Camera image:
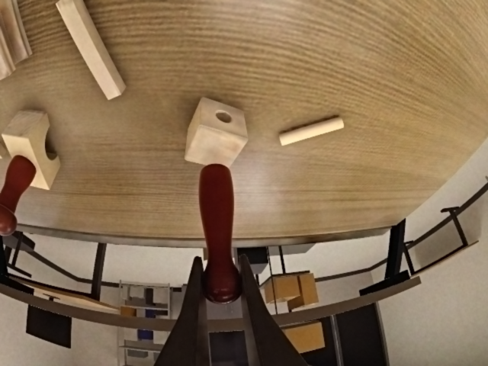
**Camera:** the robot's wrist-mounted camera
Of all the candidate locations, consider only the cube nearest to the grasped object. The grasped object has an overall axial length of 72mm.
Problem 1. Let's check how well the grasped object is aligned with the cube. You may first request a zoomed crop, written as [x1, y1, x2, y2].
[120, 120, 340, 340]
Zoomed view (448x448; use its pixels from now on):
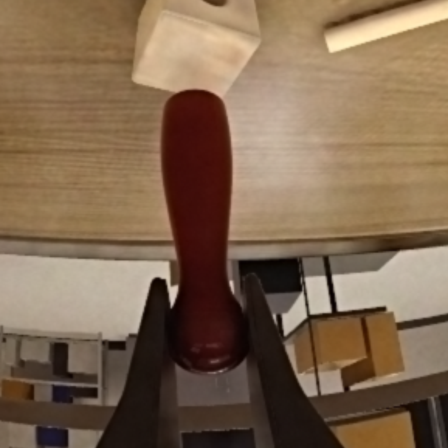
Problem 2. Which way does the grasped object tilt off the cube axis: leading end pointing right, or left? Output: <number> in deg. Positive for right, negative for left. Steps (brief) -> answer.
Leading end at (194, 108)
50 mm back along its center line: (202, 280)
If it were straight, that would be at (199, 281)
The difference has a component of 2.7 px right
At about 4.45 px/mm, that's 2.7 / 4.45 = 0.6 mm
Its tail end leans asin(0.6 / 50) = 1° that way, so its leading end points left
Answer: -1
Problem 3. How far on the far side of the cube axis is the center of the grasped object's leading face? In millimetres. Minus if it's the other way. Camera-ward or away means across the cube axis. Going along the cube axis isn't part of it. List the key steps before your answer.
Leading end at (194, 108), cube at (193, 63)
Gap along the axis ≈ 10.5 mm
Pushed straight on, it lands at (194, 81)
Its miss has a component of 18.1 px farther from the camera
Scale that way ≈ 2.38 px/mm
Offset = 18.1 / 2.38 = 7.6 mm
Answer: 7.6
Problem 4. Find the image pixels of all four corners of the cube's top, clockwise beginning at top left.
(162, 11), (263, 42), (219, 105), (130, 83)
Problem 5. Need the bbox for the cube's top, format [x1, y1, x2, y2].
[130, 11, 263, 105]
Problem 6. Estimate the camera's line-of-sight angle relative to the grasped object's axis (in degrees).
50
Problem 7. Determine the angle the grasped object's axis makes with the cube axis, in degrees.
1
